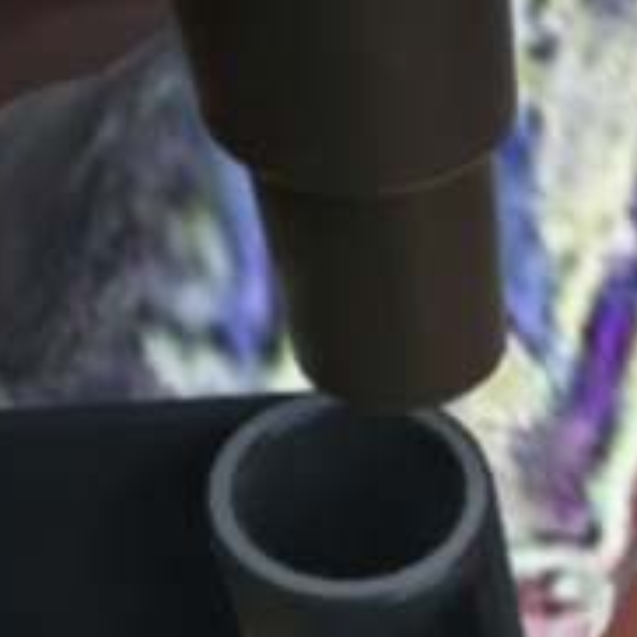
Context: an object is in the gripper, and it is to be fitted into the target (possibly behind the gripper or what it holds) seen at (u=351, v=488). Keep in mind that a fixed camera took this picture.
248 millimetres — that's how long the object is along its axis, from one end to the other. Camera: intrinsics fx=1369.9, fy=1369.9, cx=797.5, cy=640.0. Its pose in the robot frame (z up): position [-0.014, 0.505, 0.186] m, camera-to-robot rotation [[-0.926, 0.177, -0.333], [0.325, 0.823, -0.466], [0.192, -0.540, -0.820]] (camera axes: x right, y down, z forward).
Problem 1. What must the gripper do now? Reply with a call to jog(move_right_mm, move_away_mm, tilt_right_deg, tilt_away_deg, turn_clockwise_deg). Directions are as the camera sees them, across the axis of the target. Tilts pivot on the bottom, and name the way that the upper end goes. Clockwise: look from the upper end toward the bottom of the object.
jog(-4.0, -7.0, 4, -5, 0)

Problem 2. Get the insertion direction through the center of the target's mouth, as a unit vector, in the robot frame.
[0.00, 0.00, -1.00]

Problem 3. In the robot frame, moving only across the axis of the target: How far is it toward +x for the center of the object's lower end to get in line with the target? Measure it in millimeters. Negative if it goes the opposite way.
5

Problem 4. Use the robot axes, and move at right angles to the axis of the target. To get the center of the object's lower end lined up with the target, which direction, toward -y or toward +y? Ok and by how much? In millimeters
7 mm +y

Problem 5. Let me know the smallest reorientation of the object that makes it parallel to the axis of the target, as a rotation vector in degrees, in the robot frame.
[-5, -4, 0]
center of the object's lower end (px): [402, 345]
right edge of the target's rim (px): [462, 482]
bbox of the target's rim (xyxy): [236, 408, 460, 576]
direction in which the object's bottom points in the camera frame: [-0.10, 0.60, 0.79]
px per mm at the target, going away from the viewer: 12.1
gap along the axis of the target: 6 mm
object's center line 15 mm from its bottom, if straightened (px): [390, 153]
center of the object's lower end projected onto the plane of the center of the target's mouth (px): [406, 405]
